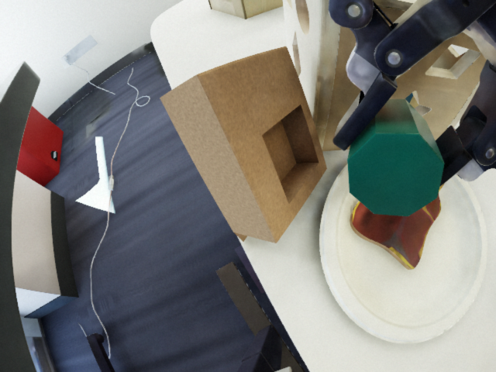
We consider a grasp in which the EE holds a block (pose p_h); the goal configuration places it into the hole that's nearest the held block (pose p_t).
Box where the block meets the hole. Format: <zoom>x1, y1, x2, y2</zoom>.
<zoom>216, 0, 496, 280</zoom>
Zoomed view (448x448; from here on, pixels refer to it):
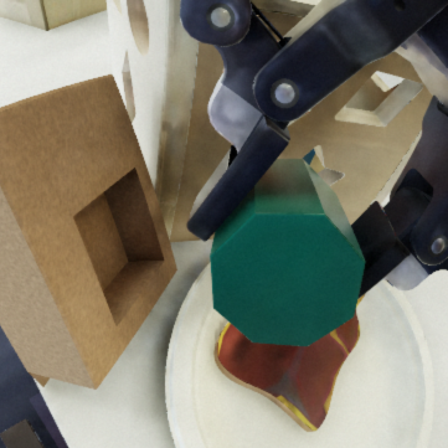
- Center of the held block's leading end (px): [219, 243]
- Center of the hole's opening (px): [127, 242]
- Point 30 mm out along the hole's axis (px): [212, 238]
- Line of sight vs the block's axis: 83 degrees
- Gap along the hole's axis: 0.0325 m
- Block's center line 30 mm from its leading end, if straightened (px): [322, 242]
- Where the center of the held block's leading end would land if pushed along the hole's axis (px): [125, 247]
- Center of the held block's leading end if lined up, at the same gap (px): [220, 238]
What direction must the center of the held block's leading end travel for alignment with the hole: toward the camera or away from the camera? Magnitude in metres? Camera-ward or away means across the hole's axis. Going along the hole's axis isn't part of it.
Away, 0.0012 m
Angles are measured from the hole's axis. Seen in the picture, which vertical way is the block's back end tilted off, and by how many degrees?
Down, 2°
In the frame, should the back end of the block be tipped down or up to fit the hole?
up
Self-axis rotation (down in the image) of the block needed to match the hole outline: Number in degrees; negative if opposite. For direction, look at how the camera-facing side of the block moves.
-1
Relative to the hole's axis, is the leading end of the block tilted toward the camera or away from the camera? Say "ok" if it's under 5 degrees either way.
Toward
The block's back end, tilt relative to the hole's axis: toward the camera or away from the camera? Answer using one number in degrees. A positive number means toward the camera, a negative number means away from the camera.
-11
